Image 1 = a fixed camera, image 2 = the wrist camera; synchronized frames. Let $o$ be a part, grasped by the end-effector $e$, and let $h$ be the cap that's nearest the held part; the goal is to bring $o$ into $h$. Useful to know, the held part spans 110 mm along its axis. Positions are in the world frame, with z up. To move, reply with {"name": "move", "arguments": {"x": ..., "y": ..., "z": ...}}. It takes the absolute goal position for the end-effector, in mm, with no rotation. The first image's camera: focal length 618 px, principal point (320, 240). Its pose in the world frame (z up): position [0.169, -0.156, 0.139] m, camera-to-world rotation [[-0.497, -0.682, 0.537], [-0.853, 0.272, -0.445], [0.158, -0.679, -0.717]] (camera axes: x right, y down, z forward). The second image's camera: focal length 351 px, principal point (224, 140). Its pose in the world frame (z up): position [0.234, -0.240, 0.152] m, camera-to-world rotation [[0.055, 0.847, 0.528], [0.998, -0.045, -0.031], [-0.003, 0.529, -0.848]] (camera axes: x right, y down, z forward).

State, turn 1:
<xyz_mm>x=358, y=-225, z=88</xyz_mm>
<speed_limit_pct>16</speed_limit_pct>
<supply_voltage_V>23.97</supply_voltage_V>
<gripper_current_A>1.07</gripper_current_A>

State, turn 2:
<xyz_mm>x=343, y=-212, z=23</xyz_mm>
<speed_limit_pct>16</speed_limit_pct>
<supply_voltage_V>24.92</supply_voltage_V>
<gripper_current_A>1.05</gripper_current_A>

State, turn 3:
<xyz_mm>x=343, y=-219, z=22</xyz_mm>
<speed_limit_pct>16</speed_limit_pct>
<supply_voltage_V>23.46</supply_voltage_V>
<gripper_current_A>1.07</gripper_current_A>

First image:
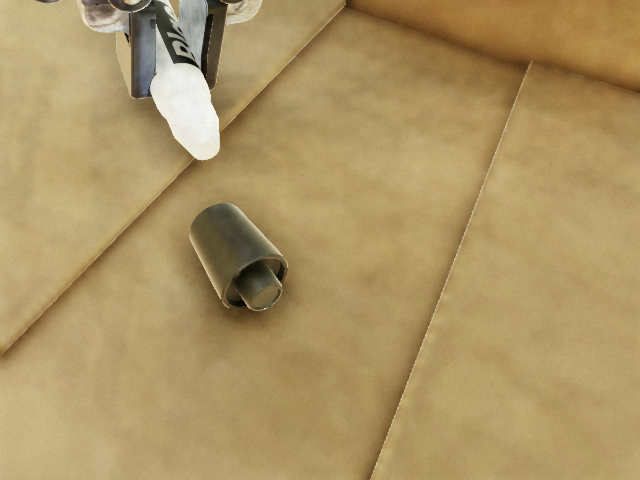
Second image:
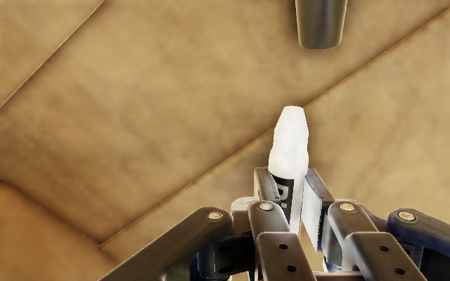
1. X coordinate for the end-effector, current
343
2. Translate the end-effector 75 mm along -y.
{"name": "move", "arguments": {"x": 343, "y": -294, "z": 22}}
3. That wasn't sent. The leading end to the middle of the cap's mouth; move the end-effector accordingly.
{"name": "move", "arguments": {"x": 316, "y": -210, "z": 20}}
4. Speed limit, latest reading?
16%
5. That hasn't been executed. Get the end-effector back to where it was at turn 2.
{"name": "move", "arguments": {"x": 343, "y": -212, "z": 23}}
